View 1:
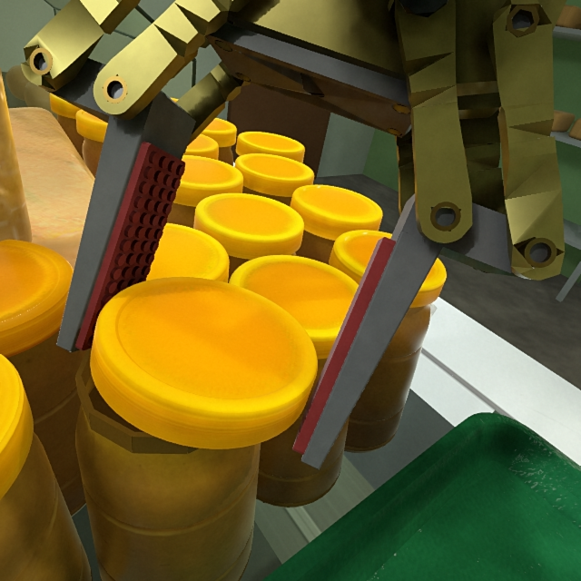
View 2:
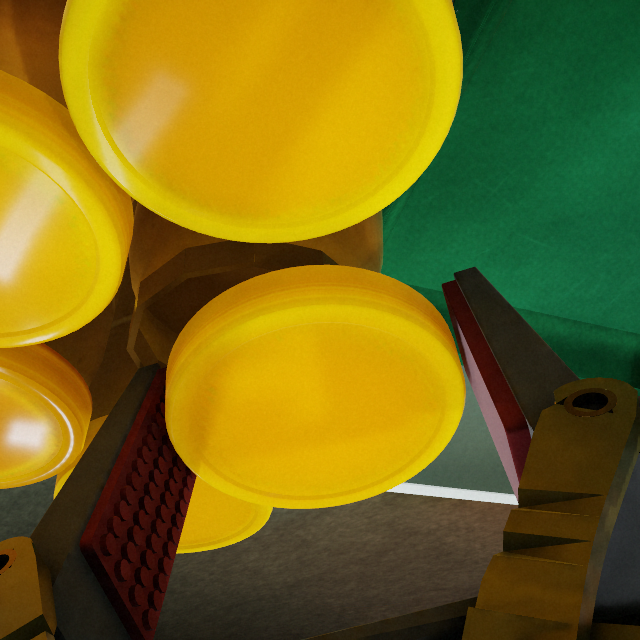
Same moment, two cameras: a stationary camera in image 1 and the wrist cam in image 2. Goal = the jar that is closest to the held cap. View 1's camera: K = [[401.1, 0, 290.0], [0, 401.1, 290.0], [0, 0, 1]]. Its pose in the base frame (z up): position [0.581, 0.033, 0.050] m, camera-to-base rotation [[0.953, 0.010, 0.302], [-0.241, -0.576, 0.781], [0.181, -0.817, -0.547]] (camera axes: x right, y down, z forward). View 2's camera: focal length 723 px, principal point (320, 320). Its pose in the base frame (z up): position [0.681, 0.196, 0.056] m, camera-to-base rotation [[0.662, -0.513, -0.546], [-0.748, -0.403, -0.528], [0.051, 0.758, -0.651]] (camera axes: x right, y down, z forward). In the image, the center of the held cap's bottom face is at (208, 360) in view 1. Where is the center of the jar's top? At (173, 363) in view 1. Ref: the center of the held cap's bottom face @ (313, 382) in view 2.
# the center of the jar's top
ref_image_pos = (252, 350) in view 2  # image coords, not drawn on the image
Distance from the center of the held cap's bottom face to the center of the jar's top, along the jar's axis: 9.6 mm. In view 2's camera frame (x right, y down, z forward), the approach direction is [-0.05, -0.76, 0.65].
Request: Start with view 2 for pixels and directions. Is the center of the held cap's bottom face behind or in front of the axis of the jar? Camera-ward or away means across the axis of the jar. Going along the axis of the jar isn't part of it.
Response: in front
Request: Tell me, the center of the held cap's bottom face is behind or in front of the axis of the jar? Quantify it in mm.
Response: 1.1 mm in front
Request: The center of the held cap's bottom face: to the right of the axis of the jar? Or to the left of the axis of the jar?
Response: right
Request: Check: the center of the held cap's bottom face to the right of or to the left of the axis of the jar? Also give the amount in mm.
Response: 12.5 mm right
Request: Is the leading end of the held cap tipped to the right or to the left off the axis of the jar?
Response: left
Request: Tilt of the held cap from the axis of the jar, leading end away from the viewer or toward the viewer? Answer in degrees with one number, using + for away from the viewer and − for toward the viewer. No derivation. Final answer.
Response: +9
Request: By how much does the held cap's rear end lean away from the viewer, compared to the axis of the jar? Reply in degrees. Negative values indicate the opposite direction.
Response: -9
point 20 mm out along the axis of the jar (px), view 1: (175, 311)
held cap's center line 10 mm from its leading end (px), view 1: (216, 331)
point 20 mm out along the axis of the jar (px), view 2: (251, 431)
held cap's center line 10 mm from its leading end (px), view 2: (318, 419)
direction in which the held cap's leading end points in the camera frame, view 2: [-0.10, -0.64, 0.76]
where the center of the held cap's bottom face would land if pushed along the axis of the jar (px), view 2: (311, 346)
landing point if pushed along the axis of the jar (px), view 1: (205, 384)
